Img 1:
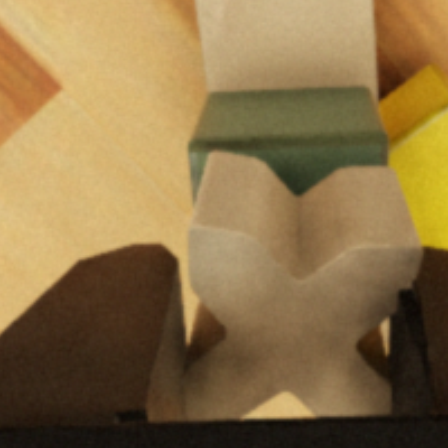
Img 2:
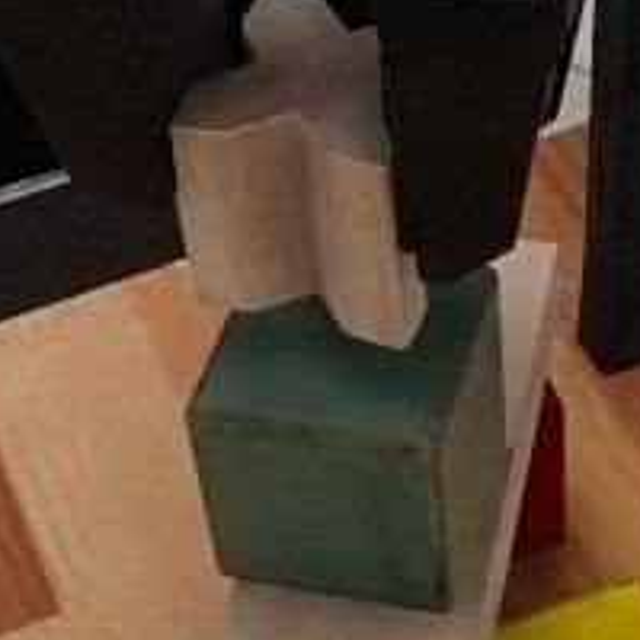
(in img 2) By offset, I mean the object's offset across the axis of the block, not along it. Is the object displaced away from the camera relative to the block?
Yes
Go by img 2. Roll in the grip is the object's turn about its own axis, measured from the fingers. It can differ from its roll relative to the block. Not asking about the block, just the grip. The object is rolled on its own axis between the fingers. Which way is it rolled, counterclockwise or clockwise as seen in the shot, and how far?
Clockwise, 8°
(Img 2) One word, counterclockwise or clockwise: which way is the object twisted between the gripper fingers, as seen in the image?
clockwise
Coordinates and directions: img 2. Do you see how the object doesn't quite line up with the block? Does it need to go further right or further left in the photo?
It needs to go further left.
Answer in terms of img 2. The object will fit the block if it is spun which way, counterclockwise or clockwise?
counterclockwise
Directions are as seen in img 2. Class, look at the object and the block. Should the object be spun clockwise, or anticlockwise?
anticlockwise
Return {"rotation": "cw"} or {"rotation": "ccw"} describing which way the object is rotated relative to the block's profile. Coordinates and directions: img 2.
{"rotation": "cw"}
